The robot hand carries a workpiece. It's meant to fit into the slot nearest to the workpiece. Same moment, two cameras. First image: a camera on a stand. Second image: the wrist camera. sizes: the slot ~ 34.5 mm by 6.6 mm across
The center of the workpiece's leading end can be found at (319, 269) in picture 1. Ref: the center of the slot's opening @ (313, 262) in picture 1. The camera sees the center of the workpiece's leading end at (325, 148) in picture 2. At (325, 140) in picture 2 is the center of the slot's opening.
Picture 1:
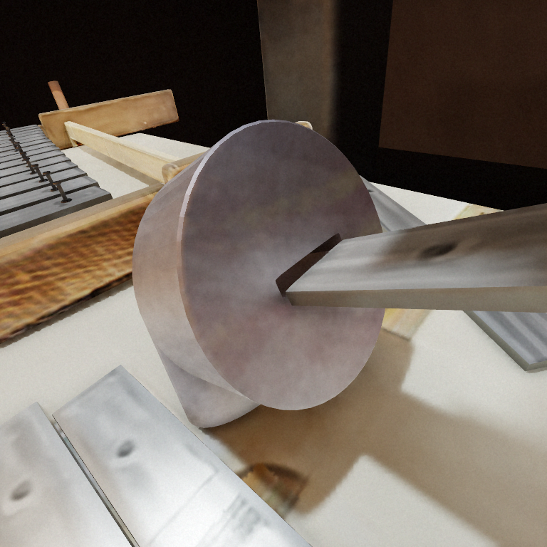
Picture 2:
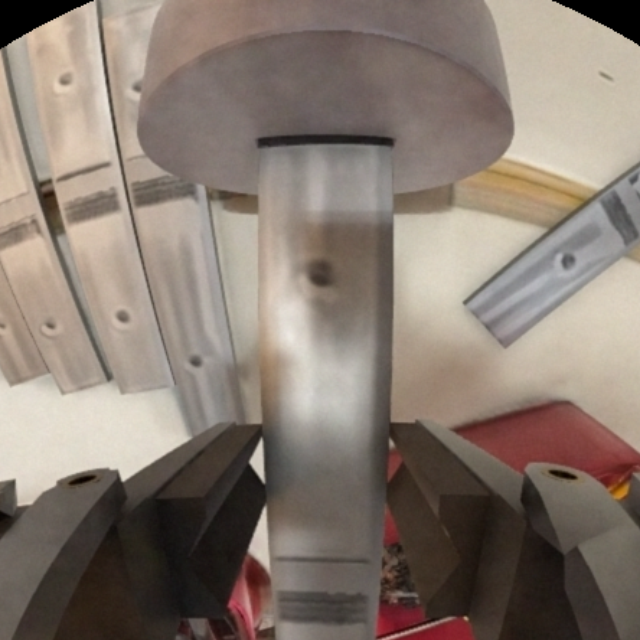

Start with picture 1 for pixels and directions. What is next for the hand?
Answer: Twist the workpiece 2.9° clockwise, as seen from its tail end. Shift the workpiece 2.5 mm up in the image and 1.0 mm toward the camera. Then slide it straight in.
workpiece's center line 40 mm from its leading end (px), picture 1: (454, 256)
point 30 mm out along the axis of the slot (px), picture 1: (402, 250)
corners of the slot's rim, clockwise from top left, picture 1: (274, 279), (338, 231), (344, 247), (283, 299)
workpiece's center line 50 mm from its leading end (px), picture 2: (325, 322)
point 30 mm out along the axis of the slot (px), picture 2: (327, 239)
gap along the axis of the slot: 1.4 mm
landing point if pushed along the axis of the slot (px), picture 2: (325, 144)
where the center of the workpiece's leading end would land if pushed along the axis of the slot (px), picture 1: (316, 269)
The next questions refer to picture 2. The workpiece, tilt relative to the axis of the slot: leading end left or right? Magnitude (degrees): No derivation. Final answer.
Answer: right, 0.5°
